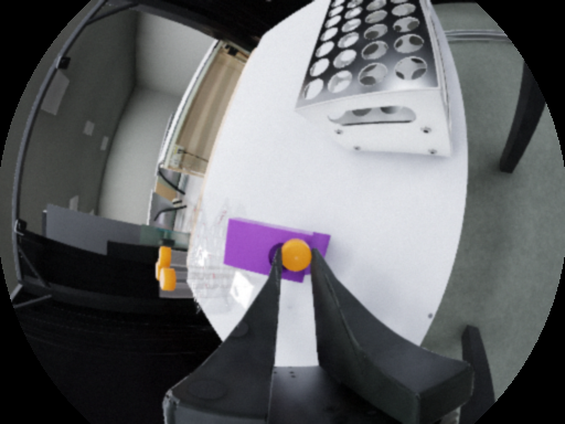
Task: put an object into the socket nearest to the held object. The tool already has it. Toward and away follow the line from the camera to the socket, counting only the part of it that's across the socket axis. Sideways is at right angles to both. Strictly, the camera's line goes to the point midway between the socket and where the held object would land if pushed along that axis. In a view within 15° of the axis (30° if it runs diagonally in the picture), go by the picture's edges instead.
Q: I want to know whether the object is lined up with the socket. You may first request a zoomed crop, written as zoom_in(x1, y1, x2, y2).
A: zoom_in(250, 210, 370, 330)
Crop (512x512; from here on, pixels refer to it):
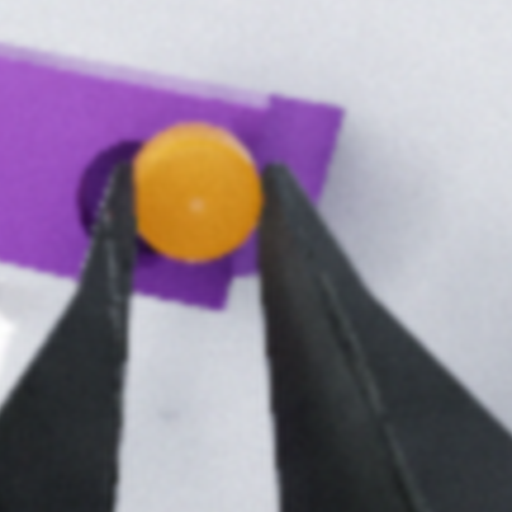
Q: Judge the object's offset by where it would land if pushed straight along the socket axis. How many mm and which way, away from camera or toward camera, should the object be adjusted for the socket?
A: 8.8 mm away from the camera.
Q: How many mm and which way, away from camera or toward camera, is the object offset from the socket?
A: 8.8 mm toward the camera.
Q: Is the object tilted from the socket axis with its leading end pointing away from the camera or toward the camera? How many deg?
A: 0 degrees
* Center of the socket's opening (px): [142, 204]
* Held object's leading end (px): [193, 182]
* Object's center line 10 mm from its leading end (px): [196, 202]
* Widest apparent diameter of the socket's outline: 135 px
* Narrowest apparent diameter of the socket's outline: 126 px
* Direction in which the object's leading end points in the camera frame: [0.01, -0.12, 0.99]
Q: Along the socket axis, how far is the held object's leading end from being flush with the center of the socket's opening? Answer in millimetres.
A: Unclear at this size: roughly 0 to 15 mm. A closer look would settle it.
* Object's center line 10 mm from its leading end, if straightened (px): [186, 197]
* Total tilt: 10 degrees
